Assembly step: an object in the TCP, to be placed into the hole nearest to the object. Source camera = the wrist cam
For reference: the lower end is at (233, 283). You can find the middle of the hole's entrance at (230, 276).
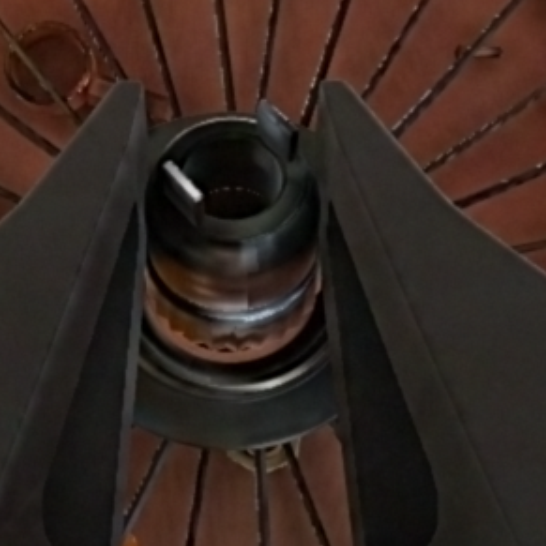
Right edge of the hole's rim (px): (342, 274)
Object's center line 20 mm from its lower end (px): (232, 219)
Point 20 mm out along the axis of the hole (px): (231, 267)

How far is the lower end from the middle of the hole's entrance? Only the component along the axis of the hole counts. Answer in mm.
Unclear when looking along the axis: about 0 to 15 mm. A look from the side would help.
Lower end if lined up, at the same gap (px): (231, 271)
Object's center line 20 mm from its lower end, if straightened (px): (235, 276)
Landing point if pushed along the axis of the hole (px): (232, 287)

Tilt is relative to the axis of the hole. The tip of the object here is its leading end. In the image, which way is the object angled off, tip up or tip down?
Tip down

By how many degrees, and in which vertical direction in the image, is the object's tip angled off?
22° down

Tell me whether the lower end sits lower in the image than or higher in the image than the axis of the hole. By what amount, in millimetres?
1.9 mm lower

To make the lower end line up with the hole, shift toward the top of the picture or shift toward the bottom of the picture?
Up

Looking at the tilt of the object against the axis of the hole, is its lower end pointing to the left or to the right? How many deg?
1° right

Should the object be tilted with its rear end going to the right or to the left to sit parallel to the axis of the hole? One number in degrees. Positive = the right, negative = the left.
1
